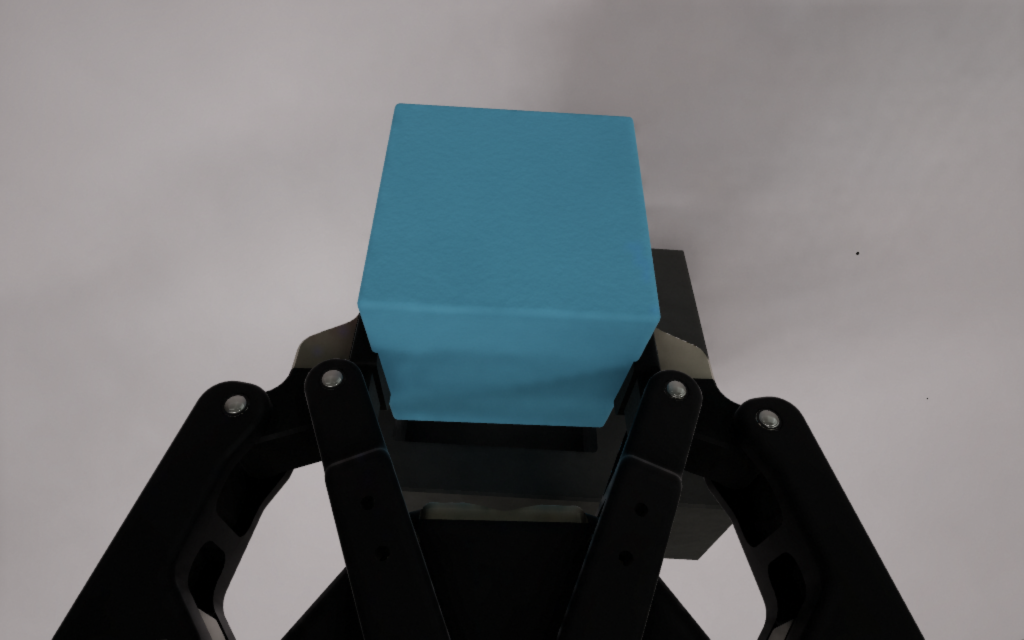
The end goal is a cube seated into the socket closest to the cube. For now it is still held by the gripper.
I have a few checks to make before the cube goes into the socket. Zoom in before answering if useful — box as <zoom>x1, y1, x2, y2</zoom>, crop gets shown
<zoom>310, 30, 850, 570</zoom>
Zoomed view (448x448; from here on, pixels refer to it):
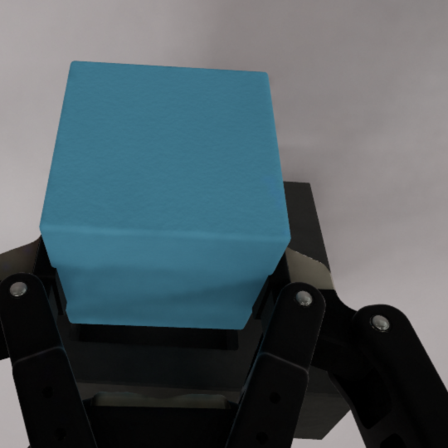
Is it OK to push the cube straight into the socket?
No. Tilt the cube's rear end 9° away from the viewer, pivoting on its leading end. Move the cube 0.0036 m away from the viewer. Then push it straight in.
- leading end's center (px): [159, 251]
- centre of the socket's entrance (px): [157, 275]
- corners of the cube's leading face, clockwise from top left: [87, 183], [234, 190], [244, 331], [68, 324]
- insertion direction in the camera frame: [-0.06, 0.64, 0.76]
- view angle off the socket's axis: 36°
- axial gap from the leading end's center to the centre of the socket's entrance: 0.0204 m
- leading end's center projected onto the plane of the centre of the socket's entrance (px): [157, 282]
